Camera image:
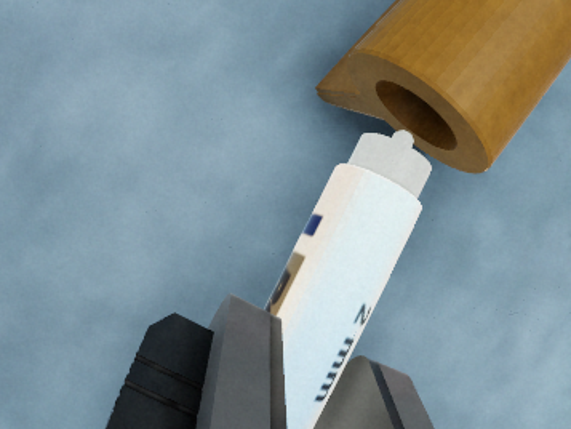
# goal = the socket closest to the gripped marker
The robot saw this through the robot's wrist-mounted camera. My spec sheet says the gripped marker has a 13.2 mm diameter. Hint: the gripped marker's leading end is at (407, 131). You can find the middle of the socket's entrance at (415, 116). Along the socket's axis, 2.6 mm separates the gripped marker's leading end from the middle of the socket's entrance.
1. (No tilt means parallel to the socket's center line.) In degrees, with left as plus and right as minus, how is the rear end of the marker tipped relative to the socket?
-12°

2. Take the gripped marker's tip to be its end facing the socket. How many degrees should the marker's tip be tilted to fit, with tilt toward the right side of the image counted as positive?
12°

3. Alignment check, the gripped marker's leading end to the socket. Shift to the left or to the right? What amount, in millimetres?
0.5 mm left

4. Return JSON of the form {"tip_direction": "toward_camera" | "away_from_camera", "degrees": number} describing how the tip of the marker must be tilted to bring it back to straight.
{"tip_direction": "toward_camera", "degrees": 4}

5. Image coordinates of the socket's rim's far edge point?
(406, 127)

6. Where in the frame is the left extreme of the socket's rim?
(375, 84)

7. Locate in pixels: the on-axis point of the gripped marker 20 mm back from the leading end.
(343, 258)

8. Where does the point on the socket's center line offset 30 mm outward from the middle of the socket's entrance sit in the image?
(280, 281)

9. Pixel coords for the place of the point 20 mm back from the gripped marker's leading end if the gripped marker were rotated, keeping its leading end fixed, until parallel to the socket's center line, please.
(317, 241)

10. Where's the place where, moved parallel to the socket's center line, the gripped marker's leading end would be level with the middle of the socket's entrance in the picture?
(418, 118)

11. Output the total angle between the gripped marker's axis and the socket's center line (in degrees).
13
